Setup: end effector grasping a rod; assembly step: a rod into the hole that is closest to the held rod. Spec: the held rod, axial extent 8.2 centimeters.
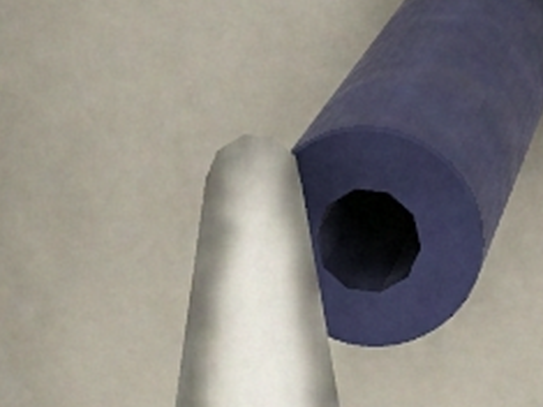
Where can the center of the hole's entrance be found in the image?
(367, 241)
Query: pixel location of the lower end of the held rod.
(253, 183)
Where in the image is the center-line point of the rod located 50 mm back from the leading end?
(259, 383)
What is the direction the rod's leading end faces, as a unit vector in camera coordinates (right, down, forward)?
[-0.02, -0.28, 0.96]
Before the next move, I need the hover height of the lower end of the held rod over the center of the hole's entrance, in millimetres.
3.0 mm
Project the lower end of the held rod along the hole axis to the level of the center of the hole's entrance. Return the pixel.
(264, 168)
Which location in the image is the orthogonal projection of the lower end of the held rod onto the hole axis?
(358, 257)
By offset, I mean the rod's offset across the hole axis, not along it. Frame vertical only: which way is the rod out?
Toward the top
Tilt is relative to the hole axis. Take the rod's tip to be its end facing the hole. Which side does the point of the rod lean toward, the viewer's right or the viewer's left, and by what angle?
The viewer's left, 13°
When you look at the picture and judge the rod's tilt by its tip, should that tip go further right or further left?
The tip should go further right.
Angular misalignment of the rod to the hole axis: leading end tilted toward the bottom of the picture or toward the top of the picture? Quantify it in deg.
down, 9 deg
